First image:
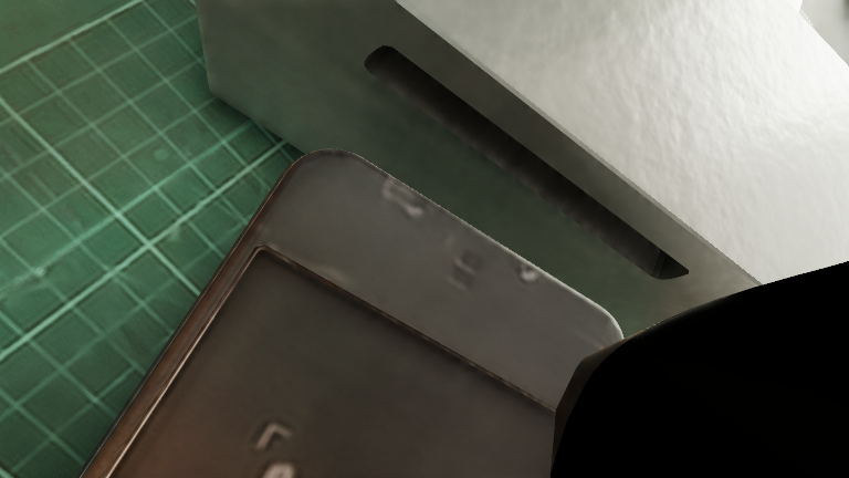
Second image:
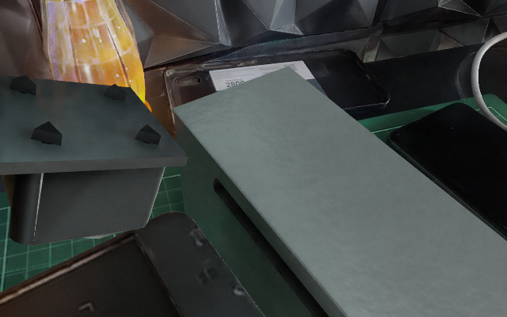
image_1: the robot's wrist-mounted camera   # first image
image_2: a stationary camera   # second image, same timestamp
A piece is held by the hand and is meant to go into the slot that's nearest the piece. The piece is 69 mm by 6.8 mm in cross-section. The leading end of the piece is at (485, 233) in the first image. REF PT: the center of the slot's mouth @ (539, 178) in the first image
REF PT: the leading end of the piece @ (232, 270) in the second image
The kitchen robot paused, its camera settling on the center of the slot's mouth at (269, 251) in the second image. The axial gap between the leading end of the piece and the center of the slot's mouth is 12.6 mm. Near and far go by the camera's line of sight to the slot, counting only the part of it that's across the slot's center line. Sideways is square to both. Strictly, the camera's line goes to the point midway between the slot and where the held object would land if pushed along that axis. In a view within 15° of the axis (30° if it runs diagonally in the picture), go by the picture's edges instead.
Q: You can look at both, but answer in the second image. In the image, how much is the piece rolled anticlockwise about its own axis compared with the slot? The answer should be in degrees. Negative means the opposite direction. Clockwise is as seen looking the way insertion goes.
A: 5

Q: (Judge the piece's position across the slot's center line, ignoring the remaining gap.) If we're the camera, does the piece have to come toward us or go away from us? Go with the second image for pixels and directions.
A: toward us

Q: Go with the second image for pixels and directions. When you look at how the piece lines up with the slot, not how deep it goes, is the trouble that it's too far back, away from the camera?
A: Yes
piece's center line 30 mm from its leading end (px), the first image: (406, 392)
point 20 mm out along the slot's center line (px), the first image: (494, 276)
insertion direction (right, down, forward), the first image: [0.45, -0.84, 0.30]
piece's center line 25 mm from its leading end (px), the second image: (163, 312)
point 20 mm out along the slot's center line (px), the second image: (217, 282)
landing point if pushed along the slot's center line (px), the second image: (262, 252)
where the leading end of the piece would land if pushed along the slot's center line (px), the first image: (512, 176)

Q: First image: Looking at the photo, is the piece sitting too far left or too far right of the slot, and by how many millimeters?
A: Too far left, 5 mm

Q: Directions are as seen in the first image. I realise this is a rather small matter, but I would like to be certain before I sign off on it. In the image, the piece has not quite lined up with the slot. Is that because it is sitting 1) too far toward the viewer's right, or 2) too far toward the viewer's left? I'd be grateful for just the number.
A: 2
